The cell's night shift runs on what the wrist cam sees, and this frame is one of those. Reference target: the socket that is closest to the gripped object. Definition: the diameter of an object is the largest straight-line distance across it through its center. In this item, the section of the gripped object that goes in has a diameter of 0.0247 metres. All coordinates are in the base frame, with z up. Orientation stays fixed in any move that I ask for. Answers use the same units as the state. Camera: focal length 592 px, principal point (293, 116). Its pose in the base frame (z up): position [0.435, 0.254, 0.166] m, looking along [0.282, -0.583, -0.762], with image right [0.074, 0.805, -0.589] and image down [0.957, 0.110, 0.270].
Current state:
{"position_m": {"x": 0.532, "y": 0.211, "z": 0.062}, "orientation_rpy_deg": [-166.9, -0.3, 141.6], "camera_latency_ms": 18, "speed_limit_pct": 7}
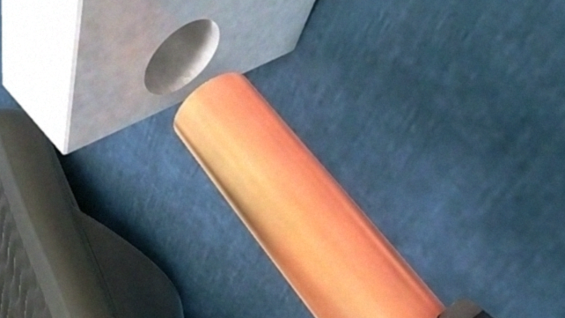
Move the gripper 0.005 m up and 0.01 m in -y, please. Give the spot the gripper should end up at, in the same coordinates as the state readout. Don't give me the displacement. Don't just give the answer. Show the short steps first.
Now at {"x": 0.532, "y": 0.211, "z": 0.062}
Move by {"x": 0.000, "y": -0.010, "z": 0.005}
x: 0.532 + 0.000 = 0.532
y: 0.211 - 0.010 = 0.201
z: 0.062 + 0.005 = 0.067
=> {"x": 0.532, "y": 0.201, "z": 0.067}

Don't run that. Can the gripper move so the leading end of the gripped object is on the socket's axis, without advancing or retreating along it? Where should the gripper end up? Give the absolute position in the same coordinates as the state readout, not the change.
{"x": 0.525, "y": 0.216, "z": 0.066}
